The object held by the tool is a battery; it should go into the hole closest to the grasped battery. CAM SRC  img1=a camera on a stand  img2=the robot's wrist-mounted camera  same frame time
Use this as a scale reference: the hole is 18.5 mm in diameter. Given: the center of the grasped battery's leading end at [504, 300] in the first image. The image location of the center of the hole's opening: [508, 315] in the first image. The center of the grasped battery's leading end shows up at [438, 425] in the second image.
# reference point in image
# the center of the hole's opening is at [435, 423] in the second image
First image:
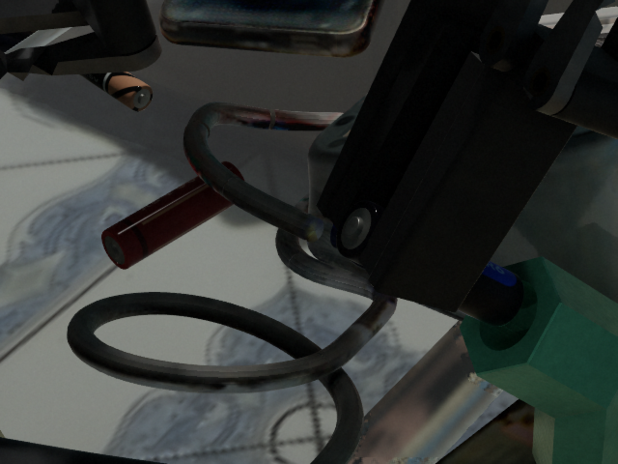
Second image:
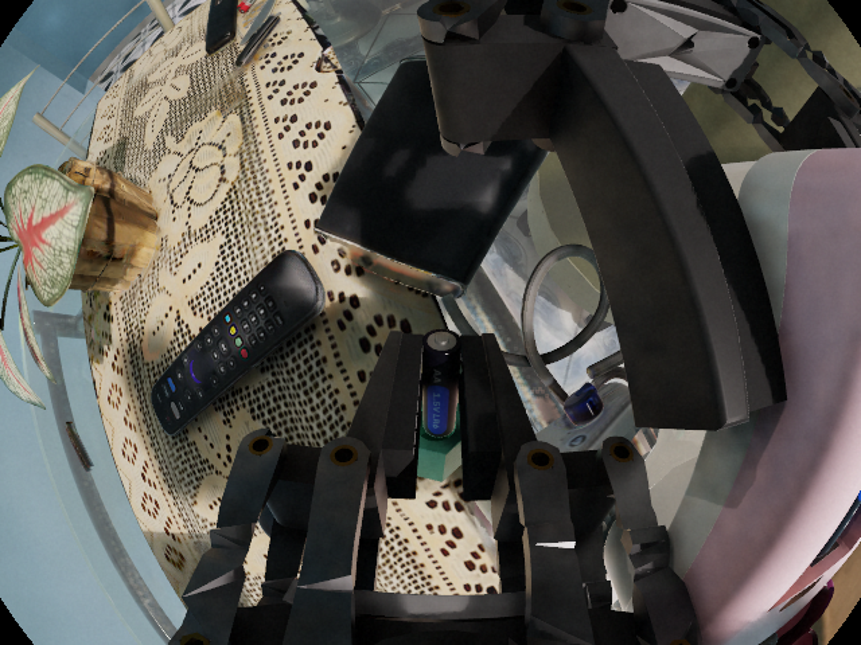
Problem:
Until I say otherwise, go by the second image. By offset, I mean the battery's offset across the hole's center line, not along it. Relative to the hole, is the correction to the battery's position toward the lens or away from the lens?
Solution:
Away from the lens
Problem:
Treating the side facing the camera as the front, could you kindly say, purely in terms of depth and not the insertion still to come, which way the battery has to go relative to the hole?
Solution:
Toward the back
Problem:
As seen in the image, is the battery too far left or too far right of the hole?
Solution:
Too far right
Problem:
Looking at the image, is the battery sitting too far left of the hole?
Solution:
No
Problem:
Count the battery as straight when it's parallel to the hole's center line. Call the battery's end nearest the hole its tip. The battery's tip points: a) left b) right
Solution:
b
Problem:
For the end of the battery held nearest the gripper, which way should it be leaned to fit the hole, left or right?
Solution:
right
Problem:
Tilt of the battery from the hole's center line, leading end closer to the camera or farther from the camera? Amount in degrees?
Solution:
Closer, 3°
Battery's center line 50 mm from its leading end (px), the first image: [352, 226]
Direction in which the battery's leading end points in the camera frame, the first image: [0.75, 0.36, 0.55]
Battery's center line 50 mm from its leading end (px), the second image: [441, 338]
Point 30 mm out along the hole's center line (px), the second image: [438, 381]
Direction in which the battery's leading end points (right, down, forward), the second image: [0.00, 0.80, 0.61]
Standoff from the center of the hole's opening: 2.5 mm
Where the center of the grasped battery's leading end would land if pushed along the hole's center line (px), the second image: [438, 428]
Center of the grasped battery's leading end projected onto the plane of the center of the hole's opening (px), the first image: [511, 304]
